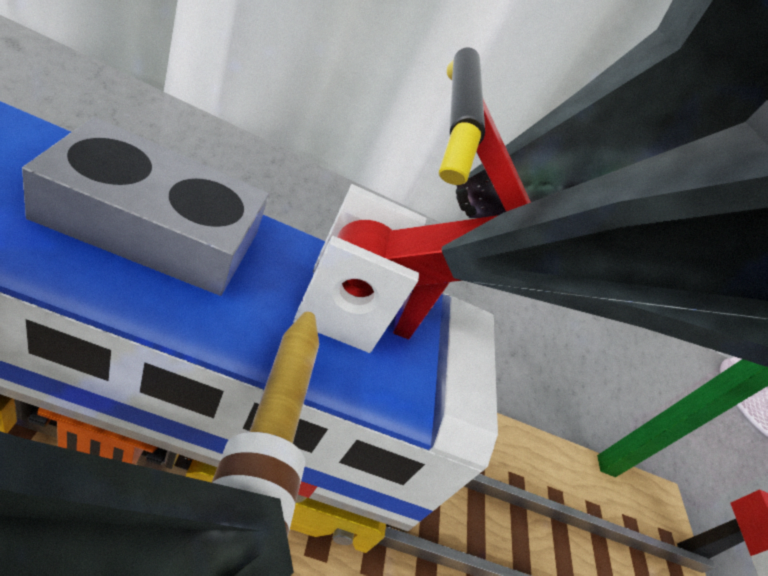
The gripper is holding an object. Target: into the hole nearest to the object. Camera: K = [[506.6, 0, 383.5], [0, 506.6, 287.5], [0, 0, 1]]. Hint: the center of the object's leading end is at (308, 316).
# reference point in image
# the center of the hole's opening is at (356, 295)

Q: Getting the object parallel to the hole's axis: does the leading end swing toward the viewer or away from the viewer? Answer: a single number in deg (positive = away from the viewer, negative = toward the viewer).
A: -3.3
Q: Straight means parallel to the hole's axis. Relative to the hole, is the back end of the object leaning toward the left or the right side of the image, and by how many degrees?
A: Toward the right side, 2.0 degrees
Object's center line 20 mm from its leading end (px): (287, 385)
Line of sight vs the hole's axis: 44.5 degrees
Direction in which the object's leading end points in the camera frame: [0.10, -0.63, 0.77]
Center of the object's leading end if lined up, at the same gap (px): (348, 323)
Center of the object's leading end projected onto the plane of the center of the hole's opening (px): (318, 288)
